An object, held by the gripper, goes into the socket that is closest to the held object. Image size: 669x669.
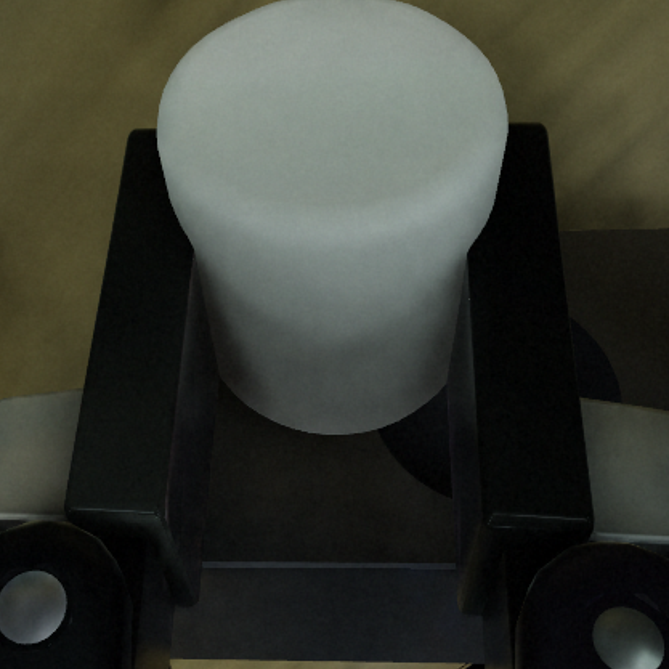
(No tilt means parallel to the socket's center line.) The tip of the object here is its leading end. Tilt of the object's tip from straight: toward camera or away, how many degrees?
Toward, 2°

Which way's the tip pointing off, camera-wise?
Toward the camera.

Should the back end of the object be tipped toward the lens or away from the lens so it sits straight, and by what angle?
Toward the lens, 2°

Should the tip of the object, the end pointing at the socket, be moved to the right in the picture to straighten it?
No

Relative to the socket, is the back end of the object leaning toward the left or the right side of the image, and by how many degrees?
Toward the left side, 2 degrees

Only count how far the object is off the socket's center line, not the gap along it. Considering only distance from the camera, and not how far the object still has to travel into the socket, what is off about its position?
It is too close to the camera

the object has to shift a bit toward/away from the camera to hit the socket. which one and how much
away, 7.6 mm

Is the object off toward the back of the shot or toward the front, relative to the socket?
Toward the front

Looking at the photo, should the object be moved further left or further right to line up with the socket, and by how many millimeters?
Further right, 18.1 mm

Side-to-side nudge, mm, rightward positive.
18.1 mm

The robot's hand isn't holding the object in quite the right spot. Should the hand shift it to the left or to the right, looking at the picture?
It should shift it to the right.
